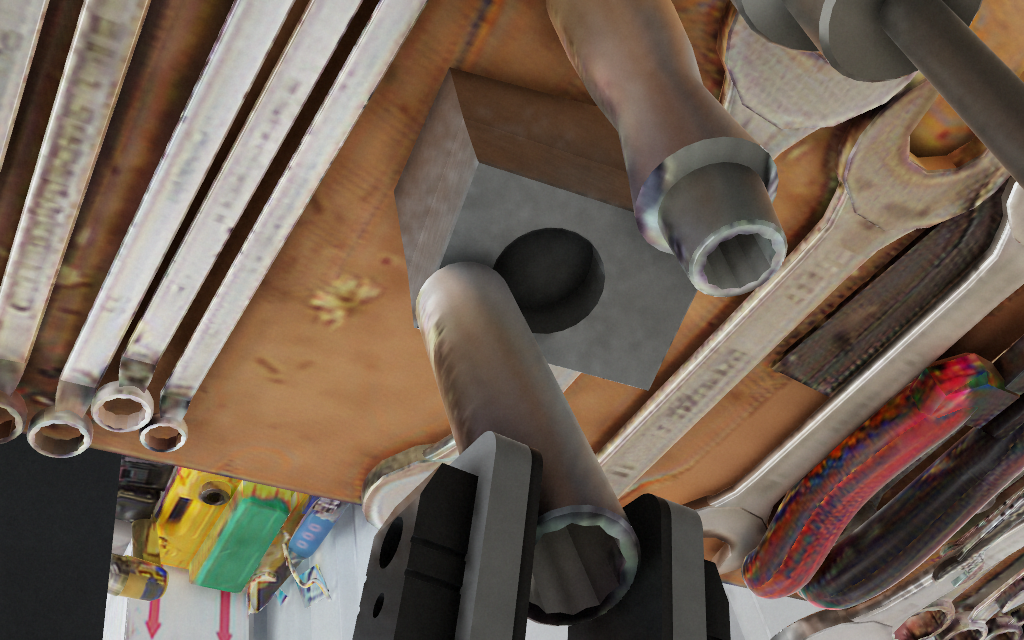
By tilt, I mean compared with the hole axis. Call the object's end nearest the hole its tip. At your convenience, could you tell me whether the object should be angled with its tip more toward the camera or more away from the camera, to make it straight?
Toward
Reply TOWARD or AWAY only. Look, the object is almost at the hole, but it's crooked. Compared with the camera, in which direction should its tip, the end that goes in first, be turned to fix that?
TOWARD
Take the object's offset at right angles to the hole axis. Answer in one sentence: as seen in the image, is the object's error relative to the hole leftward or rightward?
Its error is leftward.
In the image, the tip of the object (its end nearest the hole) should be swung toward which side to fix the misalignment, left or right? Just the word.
right
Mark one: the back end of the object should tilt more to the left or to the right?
left
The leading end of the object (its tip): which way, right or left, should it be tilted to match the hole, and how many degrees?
Right, 4°
